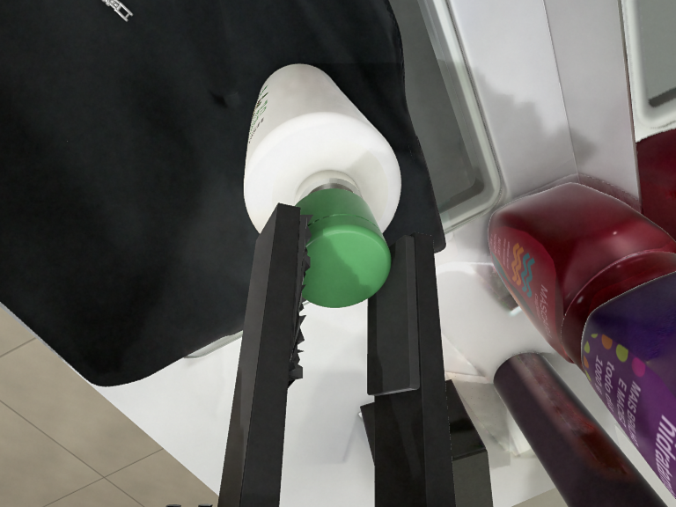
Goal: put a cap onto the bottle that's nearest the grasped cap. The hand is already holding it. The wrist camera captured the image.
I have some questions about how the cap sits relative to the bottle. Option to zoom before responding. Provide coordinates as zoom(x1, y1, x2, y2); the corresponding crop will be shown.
zoom(230, 130, 400, 300)
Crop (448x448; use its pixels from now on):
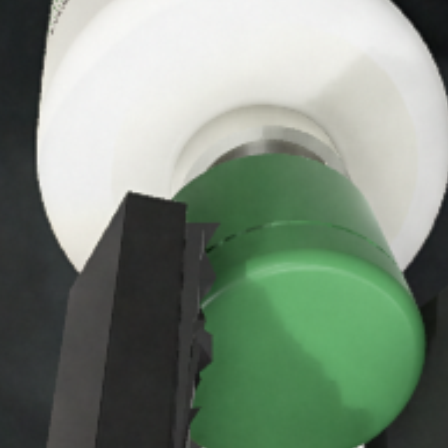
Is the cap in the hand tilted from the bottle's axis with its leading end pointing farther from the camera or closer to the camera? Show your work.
If it were straight, the cap would be seen about 26° from end-on
It's seen about 33° from end-on
Its rear end leans 33 - 26 = 7° farther from the camera, so its leading end points closer to the camera
Answer: Closer
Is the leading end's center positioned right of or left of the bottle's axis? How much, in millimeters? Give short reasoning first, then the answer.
Leading end at [263, 259], bottle at [266, 211]
Gap along the axis ≈ 14.2 mm
Pushed straight on, it lands at [250, 218]
Its miss has a component of 17.4 px left
Scale that way ≈ 6.89 px/mm
Offset = 17.4 / 6.89 = 2.5 mm
Answer: Left, 2.5 mm
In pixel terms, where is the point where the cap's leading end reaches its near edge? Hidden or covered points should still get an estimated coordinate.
[229, 158]
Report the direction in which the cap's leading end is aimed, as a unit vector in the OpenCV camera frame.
[-0.17, -0.57, 0.80]
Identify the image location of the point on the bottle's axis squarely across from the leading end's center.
[281, 252]
